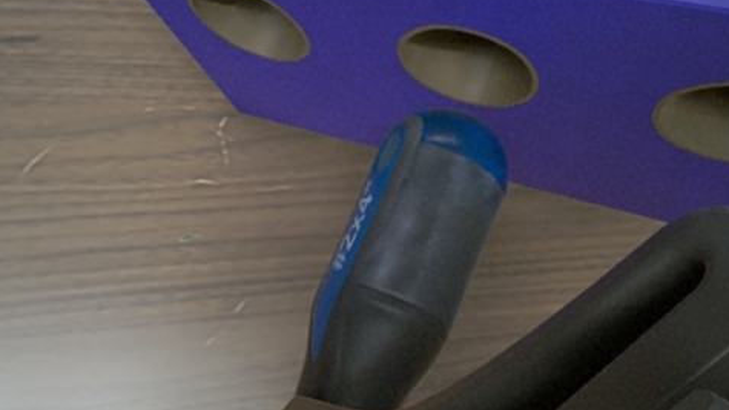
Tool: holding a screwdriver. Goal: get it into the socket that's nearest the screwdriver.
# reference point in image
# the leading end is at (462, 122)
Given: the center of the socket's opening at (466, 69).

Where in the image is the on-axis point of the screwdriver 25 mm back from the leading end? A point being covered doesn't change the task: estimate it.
(426, 208)
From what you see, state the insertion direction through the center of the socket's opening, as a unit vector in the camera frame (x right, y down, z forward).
[0.35, -0.93, 0.11]
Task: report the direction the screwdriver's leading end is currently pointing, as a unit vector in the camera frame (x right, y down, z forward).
[0.39, -0.91, 0.16]
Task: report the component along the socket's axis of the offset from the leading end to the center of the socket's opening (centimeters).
1.41
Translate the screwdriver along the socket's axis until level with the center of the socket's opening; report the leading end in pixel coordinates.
(480, 72)
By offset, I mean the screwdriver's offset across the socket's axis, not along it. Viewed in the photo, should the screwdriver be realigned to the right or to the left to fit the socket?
Left
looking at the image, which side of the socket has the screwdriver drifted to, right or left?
right
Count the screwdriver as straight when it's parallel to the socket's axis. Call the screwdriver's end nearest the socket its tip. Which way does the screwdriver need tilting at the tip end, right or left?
Left
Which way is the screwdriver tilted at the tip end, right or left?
Right
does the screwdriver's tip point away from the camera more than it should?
yes
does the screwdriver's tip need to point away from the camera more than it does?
no
